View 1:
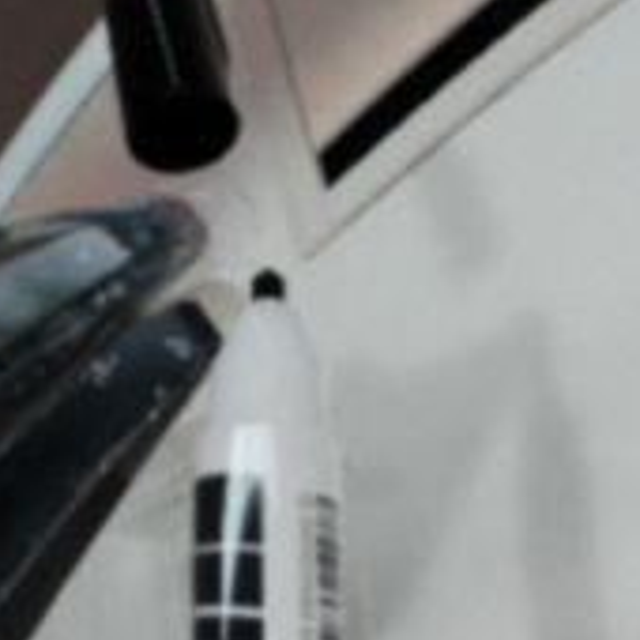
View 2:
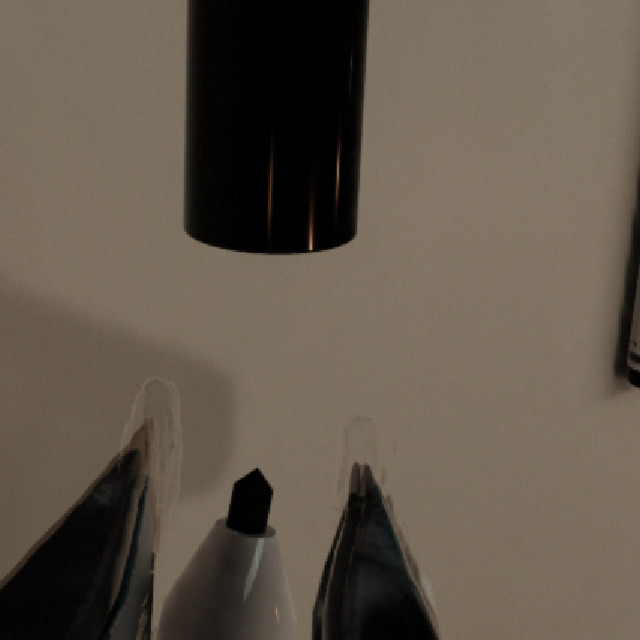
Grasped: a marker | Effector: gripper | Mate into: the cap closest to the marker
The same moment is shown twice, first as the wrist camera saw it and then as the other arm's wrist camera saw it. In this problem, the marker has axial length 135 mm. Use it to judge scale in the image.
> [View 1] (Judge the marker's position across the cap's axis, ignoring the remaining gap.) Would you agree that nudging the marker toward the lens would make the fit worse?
No

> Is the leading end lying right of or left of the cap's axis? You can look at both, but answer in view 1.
right

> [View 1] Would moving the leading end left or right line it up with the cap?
left

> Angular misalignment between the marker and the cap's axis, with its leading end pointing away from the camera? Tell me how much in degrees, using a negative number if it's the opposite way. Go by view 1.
-8

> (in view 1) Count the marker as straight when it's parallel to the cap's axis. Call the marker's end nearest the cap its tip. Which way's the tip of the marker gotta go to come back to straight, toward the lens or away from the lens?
Away
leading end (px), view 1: (268, 267)
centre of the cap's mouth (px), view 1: (183, 133)
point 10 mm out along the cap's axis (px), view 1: (195, 184)
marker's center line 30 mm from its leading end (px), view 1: (267, 510)
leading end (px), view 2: (257, 467)
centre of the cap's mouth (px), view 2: (270, 229)
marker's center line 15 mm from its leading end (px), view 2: (228, 617)
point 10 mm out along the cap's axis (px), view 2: (266, 337)
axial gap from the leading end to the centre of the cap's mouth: 0.0258 m
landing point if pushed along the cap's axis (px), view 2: (266, 211)
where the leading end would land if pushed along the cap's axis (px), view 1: (230, 126)

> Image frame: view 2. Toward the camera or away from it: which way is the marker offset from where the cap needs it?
Away

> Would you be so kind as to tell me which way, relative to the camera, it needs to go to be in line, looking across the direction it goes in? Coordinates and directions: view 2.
Toward the camera
